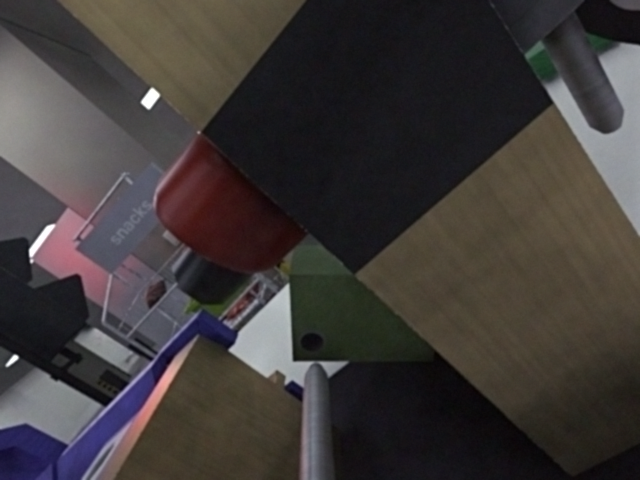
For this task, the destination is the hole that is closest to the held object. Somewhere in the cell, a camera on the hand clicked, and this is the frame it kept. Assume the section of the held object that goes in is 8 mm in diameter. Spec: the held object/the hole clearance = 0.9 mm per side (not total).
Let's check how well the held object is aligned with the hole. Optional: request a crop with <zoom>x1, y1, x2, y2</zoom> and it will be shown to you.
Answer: <zoom>220, 250, 430, 460</zoom>
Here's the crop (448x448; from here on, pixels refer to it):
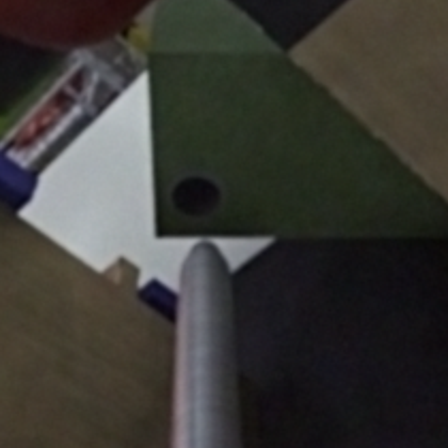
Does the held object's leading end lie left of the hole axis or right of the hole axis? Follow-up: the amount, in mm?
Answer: 2 mm right
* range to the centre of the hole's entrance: 12.9 cm
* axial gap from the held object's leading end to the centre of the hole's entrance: 20 mm
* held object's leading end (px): (204, 252)
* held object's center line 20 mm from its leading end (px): (205, 349)
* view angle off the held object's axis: 36°
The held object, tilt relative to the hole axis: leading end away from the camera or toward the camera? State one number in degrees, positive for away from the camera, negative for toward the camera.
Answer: +9
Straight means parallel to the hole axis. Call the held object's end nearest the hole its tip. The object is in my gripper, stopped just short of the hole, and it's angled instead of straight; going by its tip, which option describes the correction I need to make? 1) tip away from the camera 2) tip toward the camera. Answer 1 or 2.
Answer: 2
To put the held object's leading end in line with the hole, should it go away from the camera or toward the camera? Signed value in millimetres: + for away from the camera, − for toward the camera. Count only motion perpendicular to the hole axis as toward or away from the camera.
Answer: +6
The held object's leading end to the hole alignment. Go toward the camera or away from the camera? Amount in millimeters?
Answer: 6 mm away
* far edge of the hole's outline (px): (195, 216)
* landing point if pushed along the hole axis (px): (205, 172)
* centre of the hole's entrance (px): (196, 196)
